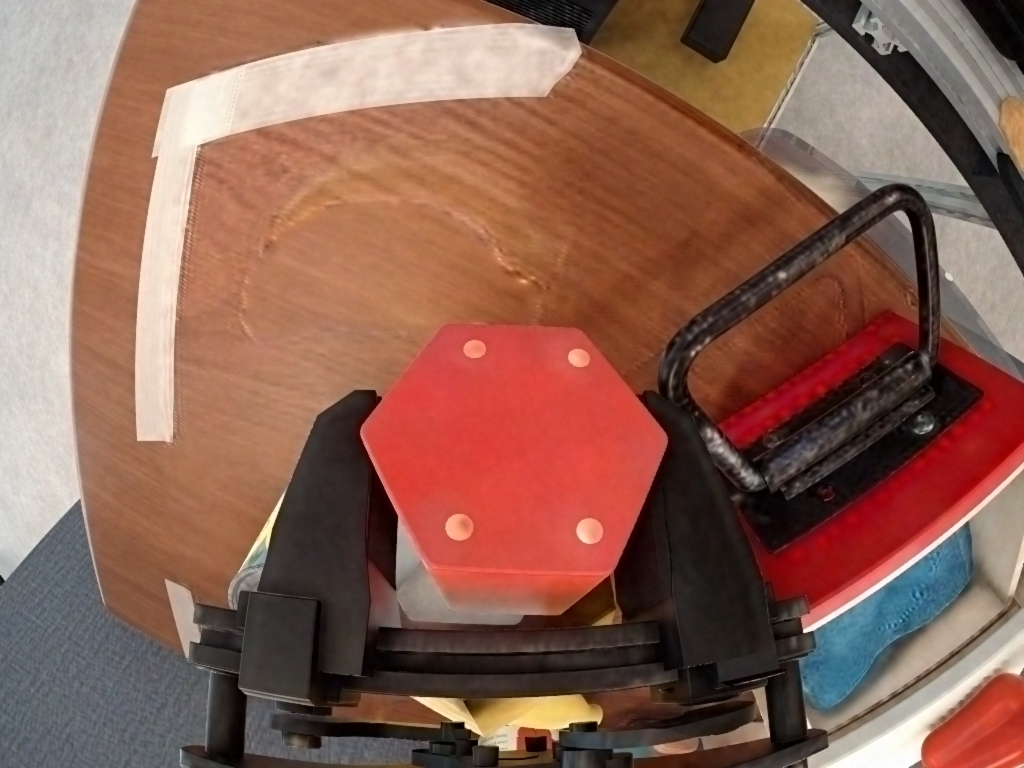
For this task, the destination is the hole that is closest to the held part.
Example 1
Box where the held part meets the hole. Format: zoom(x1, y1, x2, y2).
zoom(160, 288, 640, 768)
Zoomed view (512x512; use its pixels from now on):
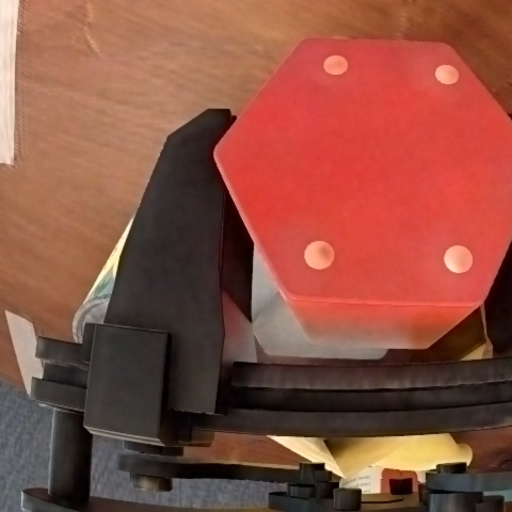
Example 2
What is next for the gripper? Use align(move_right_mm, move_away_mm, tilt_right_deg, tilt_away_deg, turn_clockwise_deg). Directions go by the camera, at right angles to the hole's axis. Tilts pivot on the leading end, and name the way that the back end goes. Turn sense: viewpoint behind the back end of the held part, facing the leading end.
align(-8.8, 2.0, -3, 18, 0)
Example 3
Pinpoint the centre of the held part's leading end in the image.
(367, 252)
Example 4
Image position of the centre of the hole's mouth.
(326, 275)
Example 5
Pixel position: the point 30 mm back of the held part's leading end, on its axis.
(377, 188)
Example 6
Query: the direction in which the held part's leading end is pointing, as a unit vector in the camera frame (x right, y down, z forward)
[-0.06, 0.56, 0.83]
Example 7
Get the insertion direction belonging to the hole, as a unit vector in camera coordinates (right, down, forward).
[0.05, 0.78, 0.62]
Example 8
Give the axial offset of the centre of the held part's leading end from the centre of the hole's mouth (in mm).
8 mm
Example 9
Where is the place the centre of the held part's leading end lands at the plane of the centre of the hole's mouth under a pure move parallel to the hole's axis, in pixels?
(370, 276)
